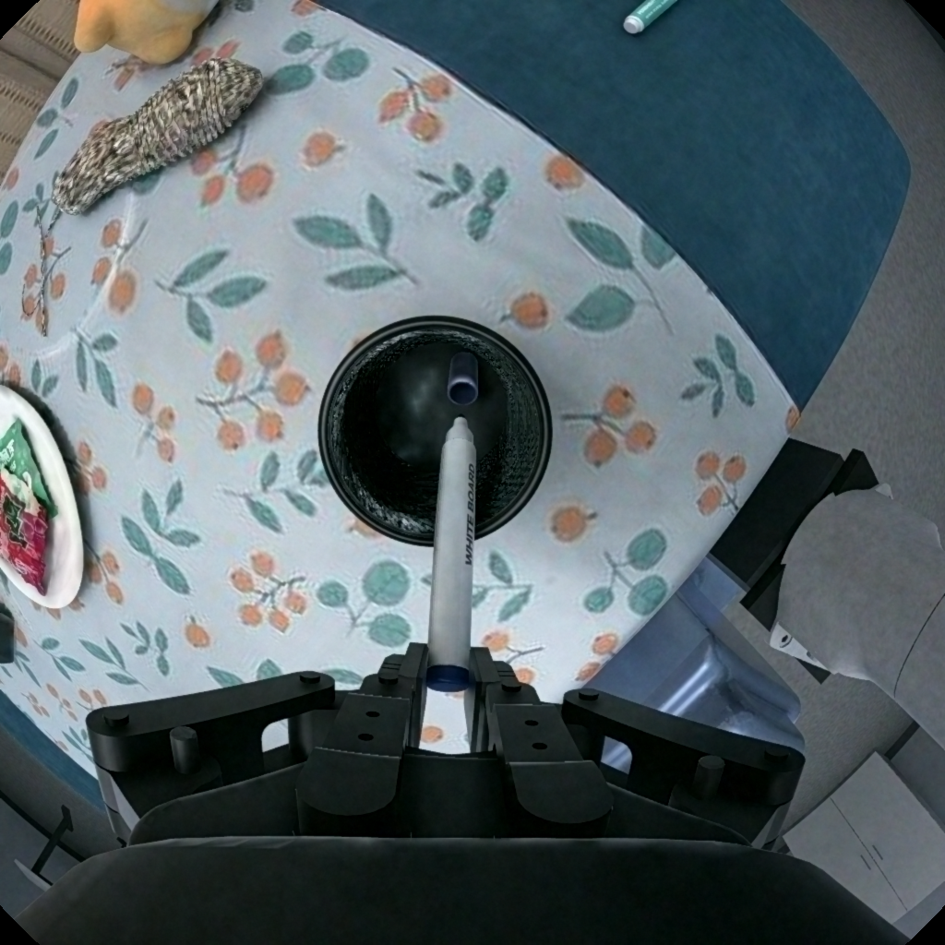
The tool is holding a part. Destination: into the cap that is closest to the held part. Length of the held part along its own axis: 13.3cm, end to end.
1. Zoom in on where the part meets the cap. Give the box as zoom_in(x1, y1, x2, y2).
zoom_in(410, 350, 510, 450)
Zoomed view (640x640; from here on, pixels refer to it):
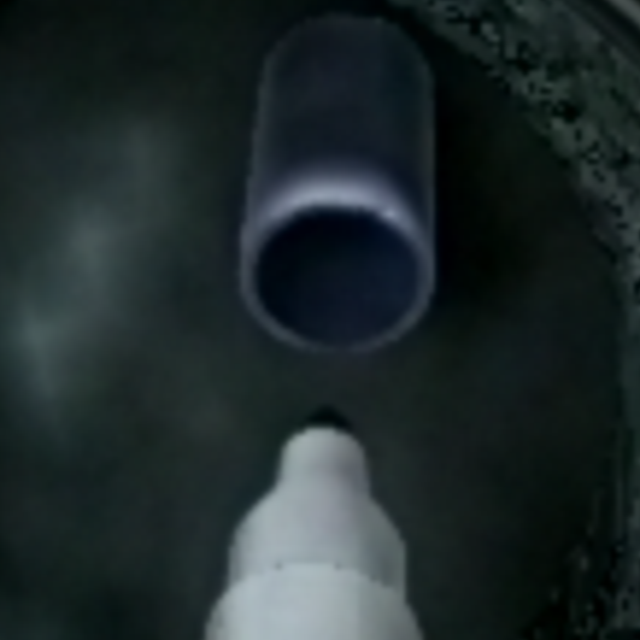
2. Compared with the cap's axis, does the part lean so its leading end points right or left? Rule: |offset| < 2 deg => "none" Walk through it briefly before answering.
Leading end at (326, 412)
20 mm back along its center line: (316, 585)
If it were straight, that would be at (317, 586)
The difference has a component of 1.2 px left
At about 13.74 px/mm, that's 1.2 / 13.74 = 0.1 mm
Its tail end leans asin(0.1 / 20) = 0° that way
So: none
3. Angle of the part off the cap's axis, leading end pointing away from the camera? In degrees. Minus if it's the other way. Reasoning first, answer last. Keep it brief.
If it were straight, the part would be seen about 39° from end-on
It's seen about 39° from end-on
Its tail end leans 39 - 39 = 0°
So: 0
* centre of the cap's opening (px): (336, 279)
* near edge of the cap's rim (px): (340, 211)
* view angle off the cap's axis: 37 deg
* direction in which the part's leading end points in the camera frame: [0.02, -0.72, 0.69]
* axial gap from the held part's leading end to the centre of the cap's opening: 15.2 mm
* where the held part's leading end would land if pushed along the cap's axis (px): (332, 296)
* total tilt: 0 deg
